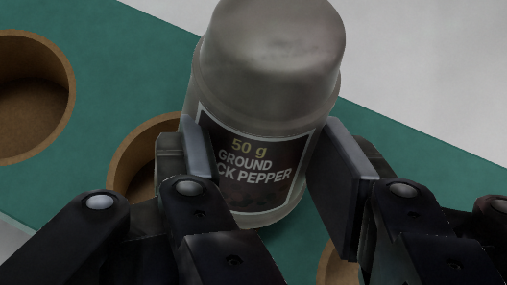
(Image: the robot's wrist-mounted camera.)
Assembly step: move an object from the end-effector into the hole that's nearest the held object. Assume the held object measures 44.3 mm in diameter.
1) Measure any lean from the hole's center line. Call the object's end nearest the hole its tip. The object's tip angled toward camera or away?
toward
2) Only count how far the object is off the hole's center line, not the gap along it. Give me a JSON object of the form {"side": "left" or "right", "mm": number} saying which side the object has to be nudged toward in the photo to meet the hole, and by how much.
{"side": "left", "mm": 14.7}
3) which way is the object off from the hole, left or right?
right
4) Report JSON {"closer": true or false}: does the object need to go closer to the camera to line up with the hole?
{"closer": true}
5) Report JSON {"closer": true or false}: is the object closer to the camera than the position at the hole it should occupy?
{"closer": false}
